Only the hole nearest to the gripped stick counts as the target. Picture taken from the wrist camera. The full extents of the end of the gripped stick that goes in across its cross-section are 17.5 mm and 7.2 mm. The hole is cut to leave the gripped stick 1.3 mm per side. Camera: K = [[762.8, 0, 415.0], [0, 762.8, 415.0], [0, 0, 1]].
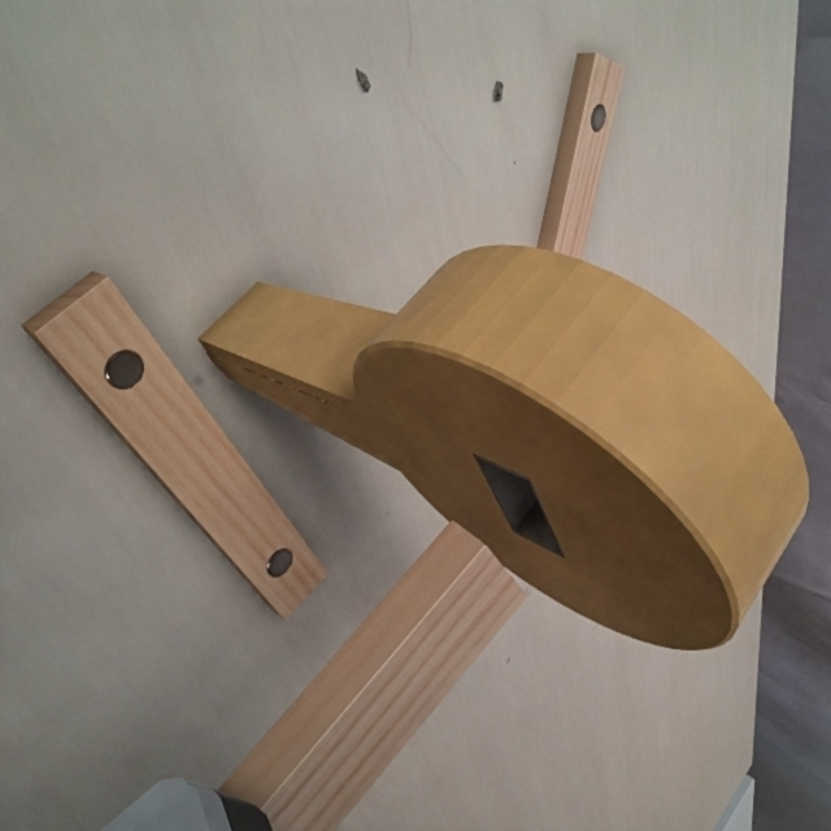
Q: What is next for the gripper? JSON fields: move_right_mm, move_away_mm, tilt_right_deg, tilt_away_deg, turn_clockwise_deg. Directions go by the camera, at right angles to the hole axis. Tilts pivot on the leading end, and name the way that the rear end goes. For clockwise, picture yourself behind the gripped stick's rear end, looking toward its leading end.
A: {"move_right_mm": -1.1, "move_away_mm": 2.8, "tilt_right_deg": 3, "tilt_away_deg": -8, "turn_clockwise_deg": 0}

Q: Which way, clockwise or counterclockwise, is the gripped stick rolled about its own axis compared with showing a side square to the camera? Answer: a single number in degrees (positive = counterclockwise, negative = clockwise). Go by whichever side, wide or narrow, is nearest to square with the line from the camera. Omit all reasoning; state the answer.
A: 33

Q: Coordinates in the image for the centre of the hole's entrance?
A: (520, 507)

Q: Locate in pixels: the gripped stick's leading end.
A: (491, 558)

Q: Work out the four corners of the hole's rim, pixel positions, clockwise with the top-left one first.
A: (476, 458), (528, 481), (561, 554), (513, 530)

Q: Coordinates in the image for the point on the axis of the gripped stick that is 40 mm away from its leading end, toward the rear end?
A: (301, 782)

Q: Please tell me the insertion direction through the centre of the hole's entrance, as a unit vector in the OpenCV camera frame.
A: [0.62, -0.71, 0.34]

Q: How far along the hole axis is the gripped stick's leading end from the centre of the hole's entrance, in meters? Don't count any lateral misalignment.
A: 0.0100 m

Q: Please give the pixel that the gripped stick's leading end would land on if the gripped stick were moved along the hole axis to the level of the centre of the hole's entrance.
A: (530, 507)

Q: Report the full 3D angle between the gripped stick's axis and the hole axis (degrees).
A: 9°
